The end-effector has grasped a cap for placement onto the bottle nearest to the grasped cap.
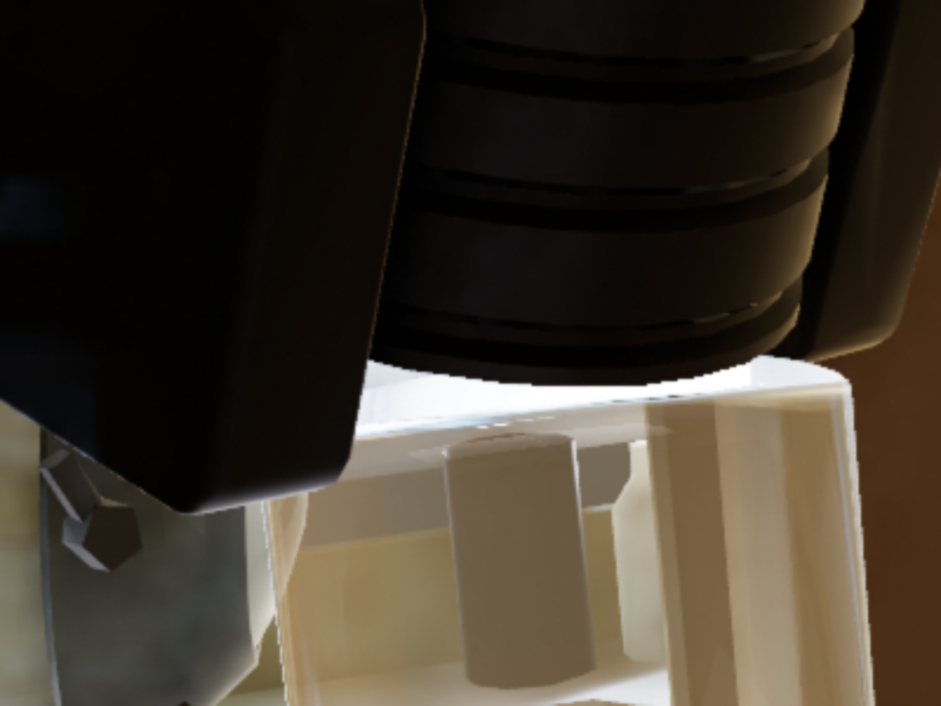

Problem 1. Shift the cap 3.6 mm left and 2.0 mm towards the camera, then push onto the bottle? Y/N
No. That move goes the wrong way. Swing the cap's rear end 15° left and 12° away from the camera, pivoting on its bottom. Shift the cap 3.6 mm right and 2.0 mm towards the camera. Then push it straight on.
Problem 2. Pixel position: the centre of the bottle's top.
[552, 413]
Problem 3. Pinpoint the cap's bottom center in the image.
[449, 247]
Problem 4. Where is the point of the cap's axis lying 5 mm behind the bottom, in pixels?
[468, 132]
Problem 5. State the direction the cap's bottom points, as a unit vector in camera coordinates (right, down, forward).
[-0.17, 0.86, 0.49]
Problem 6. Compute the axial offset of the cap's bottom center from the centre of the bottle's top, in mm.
7.1
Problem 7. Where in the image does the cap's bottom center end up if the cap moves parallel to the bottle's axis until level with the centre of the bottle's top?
[467, 413]
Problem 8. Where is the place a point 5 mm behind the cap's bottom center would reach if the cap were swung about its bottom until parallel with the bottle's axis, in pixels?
[437, 126]
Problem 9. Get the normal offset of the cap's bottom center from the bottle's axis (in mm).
4.1
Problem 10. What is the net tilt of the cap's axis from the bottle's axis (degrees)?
19
